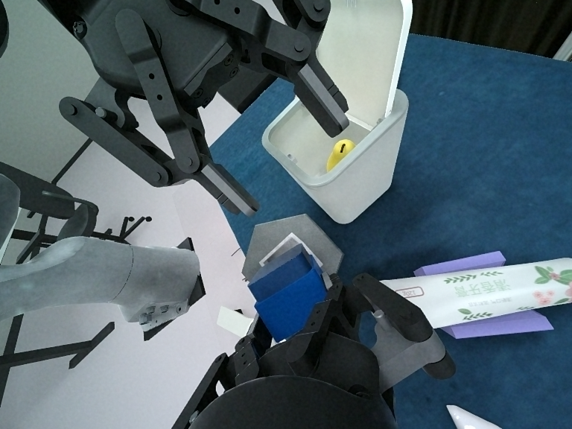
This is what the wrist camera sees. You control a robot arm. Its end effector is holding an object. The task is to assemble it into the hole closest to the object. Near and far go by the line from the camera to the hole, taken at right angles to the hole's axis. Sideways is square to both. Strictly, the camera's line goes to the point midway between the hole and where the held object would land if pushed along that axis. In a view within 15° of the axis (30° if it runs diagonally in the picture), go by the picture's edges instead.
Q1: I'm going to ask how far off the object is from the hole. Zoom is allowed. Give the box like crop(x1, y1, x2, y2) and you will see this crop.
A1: crop(220, 180, 370, 330)
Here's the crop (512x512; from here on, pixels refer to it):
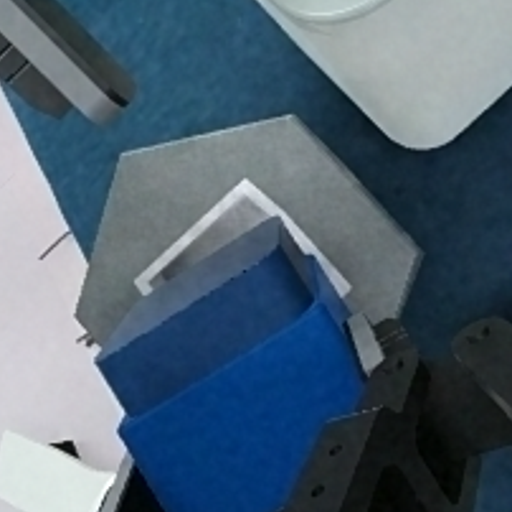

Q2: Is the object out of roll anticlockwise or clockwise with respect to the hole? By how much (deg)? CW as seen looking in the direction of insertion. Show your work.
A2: Across its leading end, its midline runs from [174, 370] to [327, 276]
Matched to the hole, that would run from [184, 383] to [317, 263]
So it's rolled about 10° clockwise
So: clockwise, 10 deg

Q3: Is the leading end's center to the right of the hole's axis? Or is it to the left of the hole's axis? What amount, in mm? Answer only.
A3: right, 10.3 mm

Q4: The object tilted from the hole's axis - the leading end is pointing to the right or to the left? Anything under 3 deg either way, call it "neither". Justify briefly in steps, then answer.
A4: Leading end at [249, 323]
50 mm back along its center line: [242, 384]
If it were straight, that would be at [226, 386]
The difference has a component of 13.5 px to the right
At about 3.7 px/mm, that's 13.5 / 3.7 = 3.6 mm
Its back end leans asin(3.6 / 50) = 4° that way, so its leading end points to the left
So: left

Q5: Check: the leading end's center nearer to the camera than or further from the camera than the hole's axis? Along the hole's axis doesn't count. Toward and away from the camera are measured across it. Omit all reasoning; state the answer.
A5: nearer

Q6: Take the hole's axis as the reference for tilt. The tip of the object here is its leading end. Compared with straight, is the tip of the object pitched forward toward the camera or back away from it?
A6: The tip is pitched back away from the camera.
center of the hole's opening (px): [237, 286]
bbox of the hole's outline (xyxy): [143, 189, 336, 382]
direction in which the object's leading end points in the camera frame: [0.08, -0.01, 1.00]

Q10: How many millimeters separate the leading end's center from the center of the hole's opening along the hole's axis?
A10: Hard to tell from this far: probably 38 to 69 mm. A closer look would help.
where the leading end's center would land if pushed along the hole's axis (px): [268, 274]
